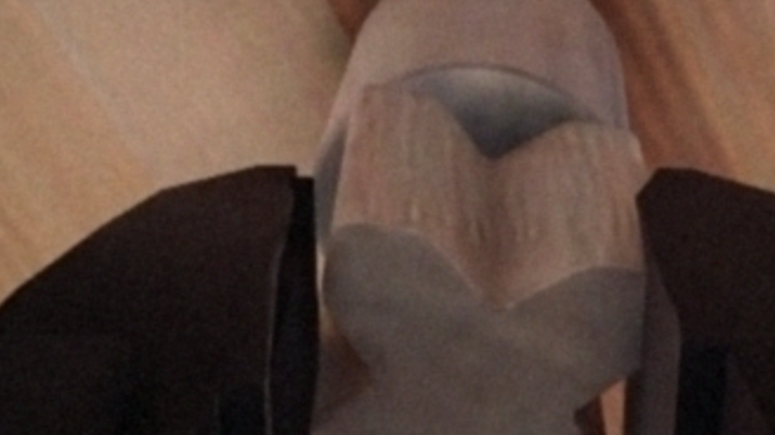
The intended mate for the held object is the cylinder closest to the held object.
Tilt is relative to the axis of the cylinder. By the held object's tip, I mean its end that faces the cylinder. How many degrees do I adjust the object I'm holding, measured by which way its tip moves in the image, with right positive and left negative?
3°
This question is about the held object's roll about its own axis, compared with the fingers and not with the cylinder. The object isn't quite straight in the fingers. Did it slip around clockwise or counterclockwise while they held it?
It slipped around clockwise, 10 degrees.
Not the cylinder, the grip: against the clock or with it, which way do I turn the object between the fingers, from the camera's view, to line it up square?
against
